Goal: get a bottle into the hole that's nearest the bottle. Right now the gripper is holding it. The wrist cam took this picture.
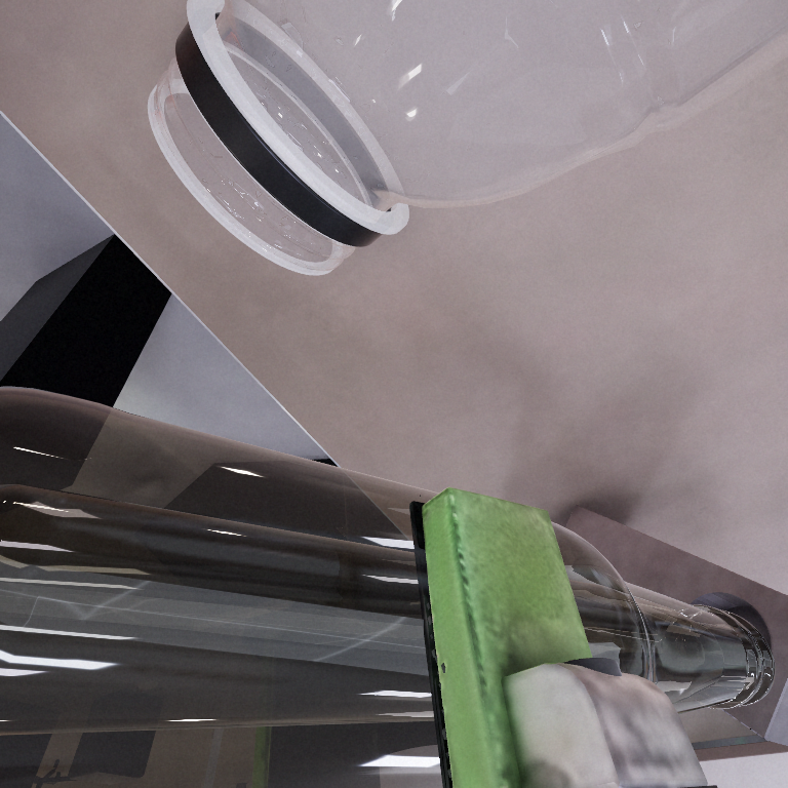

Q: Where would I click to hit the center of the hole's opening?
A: [722, 636]
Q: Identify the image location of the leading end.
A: [728, 656]
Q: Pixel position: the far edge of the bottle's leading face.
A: [686, 638]
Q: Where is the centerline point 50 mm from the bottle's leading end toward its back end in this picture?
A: [633, 648]
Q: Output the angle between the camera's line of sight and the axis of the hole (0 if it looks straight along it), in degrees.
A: 26 deg
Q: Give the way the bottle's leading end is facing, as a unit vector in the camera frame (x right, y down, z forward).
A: [0.81, 0.30, 0.50]
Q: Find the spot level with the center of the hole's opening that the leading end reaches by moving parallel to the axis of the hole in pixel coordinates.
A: [745, 662]
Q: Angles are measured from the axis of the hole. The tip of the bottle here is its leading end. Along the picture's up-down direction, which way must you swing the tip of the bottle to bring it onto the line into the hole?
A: Downward
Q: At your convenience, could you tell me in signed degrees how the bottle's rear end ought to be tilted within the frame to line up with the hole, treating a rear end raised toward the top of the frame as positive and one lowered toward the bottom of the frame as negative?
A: +8°
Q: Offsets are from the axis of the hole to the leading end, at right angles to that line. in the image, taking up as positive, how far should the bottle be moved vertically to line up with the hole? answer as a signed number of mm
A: +5 mm
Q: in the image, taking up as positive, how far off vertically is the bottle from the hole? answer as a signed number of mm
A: -5 mm
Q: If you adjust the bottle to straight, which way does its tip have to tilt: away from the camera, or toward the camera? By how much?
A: Toward the camera, 2 degrees
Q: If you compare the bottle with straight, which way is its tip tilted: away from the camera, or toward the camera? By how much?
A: Away from the camera, 2 degrees
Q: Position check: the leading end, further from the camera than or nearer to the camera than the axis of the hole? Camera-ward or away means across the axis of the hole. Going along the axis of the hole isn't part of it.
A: Nearer
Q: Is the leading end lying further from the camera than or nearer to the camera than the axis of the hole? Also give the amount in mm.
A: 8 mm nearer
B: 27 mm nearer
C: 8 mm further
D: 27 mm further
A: A
